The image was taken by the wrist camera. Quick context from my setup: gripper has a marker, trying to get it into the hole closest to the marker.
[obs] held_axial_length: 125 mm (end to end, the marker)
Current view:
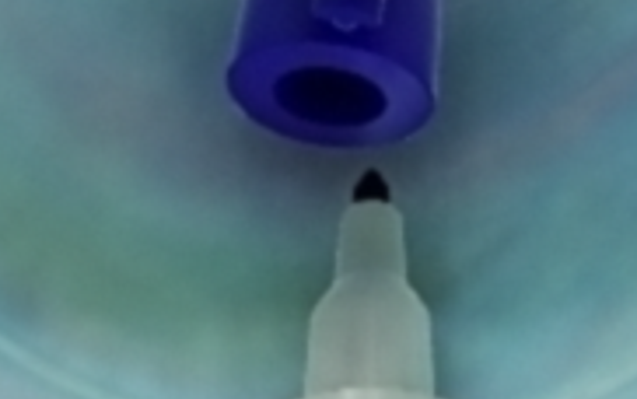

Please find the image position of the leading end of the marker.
[371, 170]
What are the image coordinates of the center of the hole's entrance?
[330, 96]
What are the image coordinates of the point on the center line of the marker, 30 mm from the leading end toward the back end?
[370, 375]
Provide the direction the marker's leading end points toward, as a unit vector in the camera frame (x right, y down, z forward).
[0.03, -0.67, 0.74]
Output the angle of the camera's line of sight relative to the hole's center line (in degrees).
46°
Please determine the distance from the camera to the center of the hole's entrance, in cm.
16.6 cm
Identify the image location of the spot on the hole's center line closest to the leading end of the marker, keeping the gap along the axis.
[323, 147]
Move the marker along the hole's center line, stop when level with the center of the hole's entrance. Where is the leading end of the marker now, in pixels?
[376, 119]
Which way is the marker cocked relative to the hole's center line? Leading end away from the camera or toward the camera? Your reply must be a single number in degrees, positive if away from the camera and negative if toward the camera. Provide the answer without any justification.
+10
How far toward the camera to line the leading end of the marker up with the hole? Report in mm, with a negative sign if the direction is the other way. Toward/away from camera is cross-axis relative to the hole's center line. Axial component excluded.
+2.8
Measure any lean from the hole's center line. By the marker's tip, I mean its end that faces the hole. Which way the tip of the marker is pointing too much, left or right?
It points too much to the left.
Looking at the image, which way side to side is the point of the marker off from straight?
Left
